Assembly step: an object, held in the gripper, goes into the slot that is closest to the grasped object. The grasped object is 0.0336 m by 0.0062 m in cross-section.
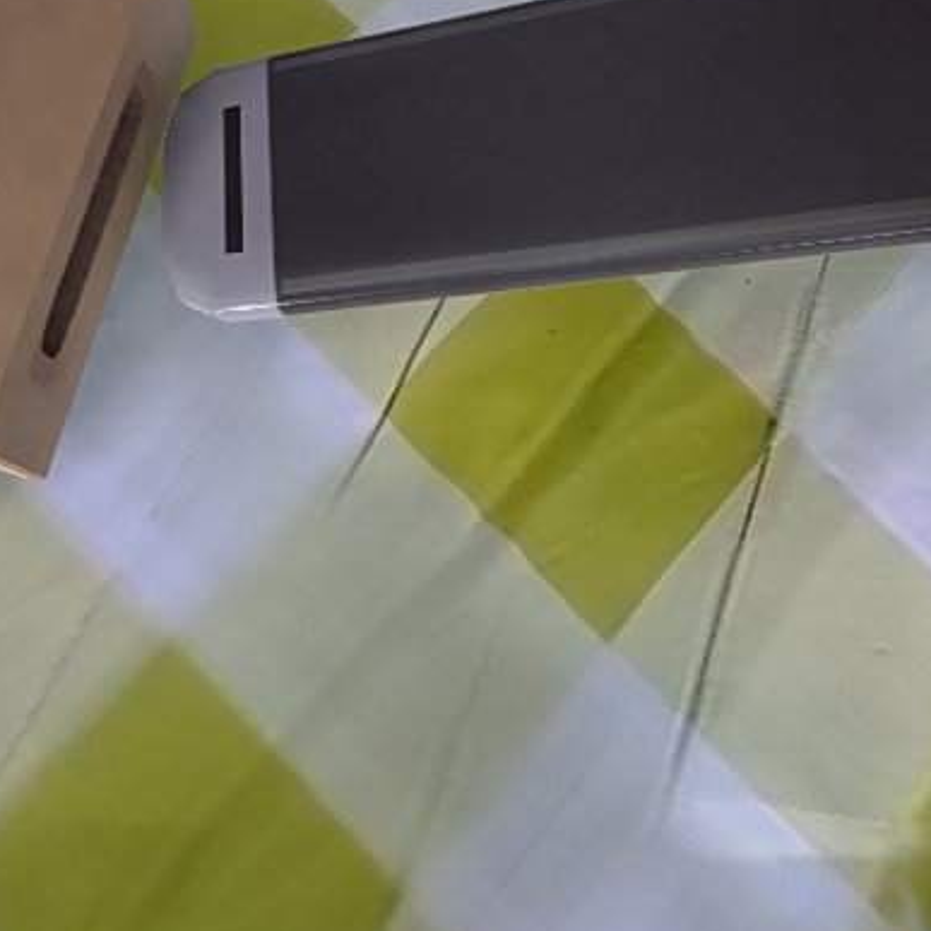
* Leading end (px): [168, 199]
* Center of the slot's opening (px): [95, 218]
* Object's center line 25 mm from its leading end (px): [366, 166]
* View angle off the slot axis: 69.3°
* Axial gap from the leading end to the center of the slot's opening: 0.0054 m
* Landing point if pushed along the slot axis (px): [128, 191]
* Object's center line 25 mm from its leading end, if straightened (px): [364, 242]
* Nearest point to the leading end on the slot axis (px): [138, 228]
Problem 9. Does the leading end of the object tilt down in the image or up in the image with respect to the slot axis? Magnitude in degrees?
20.1° down
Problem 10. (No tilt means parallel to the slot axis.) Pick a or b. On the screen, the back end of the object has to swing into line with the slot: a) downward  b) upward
a
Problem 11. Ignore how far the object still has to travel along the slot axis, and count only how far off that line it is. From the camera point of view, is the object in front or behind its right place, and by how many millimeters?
Behind, 9.6 mm
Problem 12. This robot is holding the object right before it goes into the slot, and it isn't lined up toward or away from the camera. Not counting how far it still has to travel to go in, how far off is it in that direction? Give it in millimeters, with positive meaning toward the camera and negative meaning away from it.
-9.6 mm
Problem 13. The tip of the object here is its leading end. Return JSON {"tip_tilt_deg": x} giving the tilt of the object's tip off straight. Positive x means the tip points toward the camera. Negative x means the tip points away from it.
{"tip_tilt_deg": -4.9}
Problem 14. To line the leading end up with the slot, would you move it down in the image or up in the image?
Down
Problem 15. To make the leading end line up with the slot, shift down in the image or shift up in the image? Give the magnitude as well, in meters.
0.0042 m down
